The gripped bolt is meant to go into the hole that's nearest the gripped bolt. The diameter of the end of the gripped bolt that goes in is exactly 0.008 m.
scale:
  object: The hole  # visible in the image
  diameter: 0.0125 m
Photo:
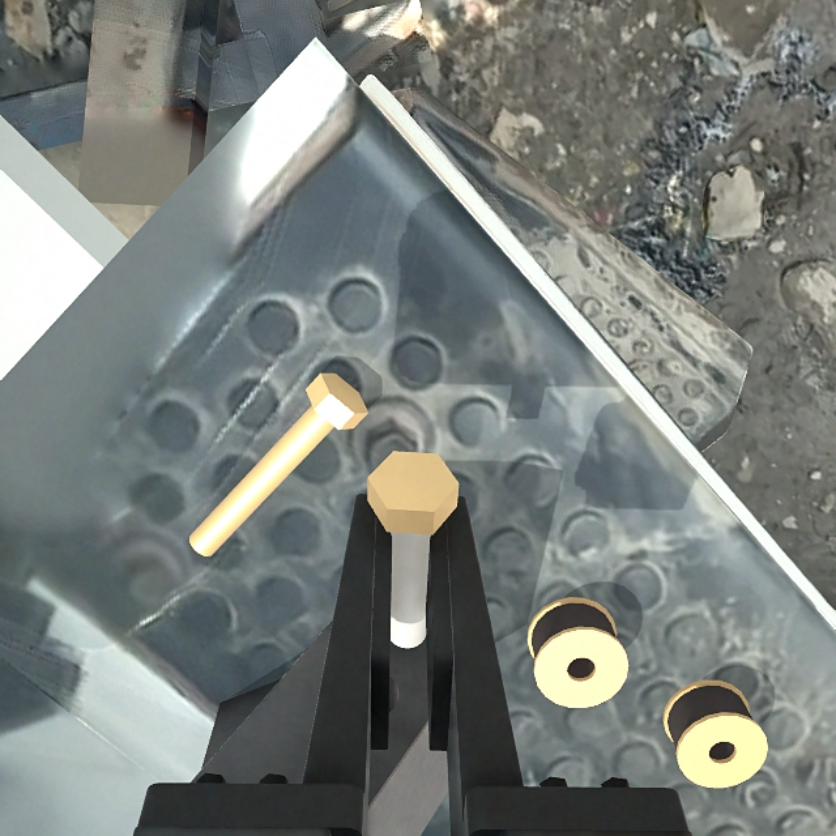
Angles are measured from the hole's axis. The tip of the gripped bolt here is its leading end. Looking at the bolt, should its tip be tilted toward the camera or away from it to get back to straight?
toward
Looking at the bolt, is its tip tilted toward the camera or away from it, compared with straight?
away
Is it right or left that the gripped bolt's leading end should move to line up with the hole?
left
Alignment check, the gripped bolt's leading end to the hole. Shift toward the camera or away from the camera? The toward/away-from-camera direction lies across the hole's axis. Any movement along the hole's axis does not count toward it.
toward
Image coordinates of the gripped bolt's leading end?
(406, 632)
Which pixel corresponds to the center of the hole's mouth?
(369, 693)
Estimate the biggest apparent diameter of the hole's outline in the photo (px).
59
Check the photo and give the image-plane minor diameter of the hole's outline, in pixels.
50
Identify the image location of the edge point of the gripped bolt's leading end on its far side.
(407, 616)
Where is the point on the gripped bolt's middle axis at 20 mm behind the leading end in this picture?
(409, 572)
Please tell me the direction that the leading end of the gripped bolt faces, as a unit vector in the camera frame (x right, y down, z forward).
[-0.03, 0.73, 0.68]
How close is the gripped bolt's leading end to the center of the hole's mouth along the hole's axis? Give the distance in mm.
13.6 mm
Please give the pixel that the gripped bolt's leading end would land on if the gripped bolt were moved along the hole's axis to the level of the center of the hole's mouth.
(405, 672)
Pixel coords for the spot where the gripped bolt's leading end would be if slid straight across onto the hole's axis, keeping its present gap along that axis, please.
(369, 653)
